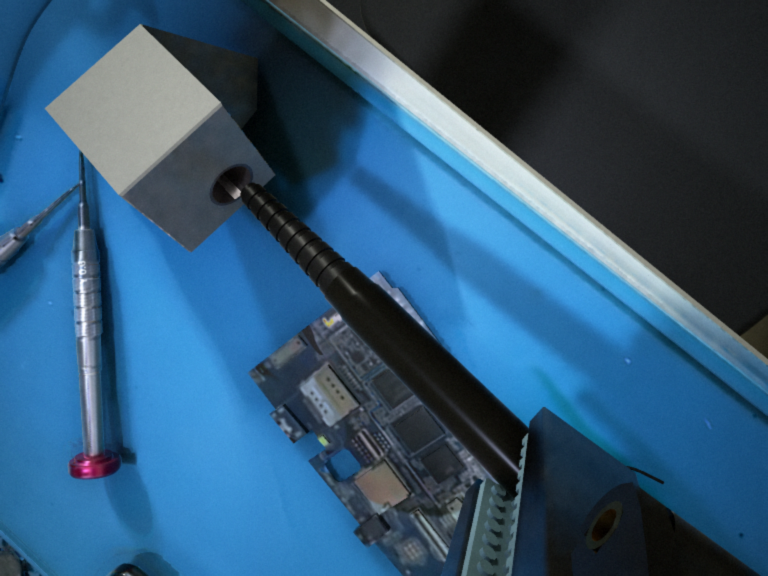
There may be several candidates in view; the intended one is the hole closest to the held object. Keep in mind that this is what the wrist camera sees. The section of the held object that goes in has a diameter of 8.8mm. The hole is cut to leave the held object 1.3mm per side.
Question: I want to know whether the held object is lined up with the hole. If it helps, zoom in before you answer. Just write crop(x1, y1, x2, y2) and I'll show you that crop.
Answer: crop(180, 150, 320, 290)
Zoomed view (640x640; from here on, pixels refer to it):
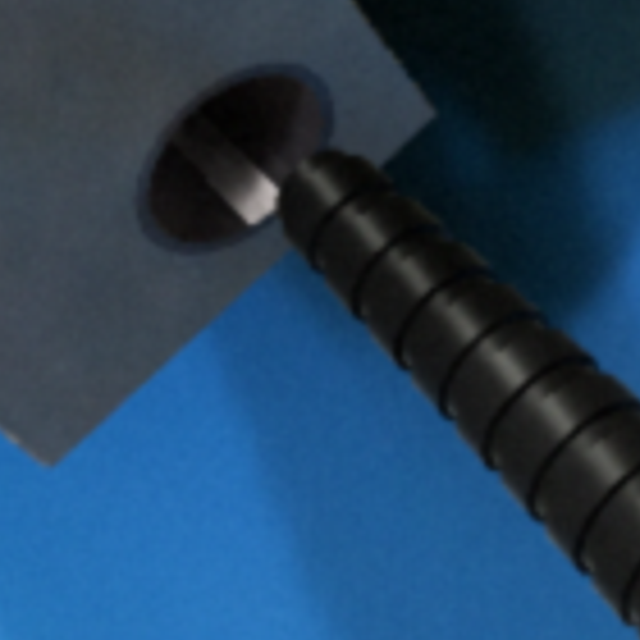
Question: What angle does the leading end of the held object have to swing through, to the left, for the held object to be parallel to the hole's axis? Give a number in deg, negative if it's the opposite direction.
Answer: -1
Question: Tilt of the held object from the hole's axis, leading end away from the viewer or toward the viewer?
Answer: Toward
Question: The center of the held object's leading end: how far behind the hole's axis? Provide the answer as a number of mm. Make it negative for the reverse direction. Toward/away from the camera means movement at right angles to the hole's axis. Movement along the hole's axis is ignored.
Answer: 2
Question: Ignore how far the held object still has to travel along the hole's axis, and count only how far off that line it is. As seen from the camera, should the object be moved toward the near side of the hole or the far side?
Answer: near
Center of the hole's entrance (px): (236, 159)
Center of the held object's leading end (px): (310, 183)
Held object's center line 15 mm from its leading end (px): (482, 354)
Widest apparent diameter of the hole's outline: 206 px
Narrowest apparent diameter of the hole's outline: 126 px
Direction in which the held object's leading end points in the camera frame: [-0.68, -0.66, 0.33]
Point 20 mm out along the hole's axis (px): (453, 385)
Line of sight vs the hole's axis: 53°
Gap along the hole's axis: 3 mm
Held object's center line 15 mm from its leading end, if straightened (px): (473, 350)
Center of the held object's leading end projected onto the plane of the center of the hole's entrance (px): (282, 154)
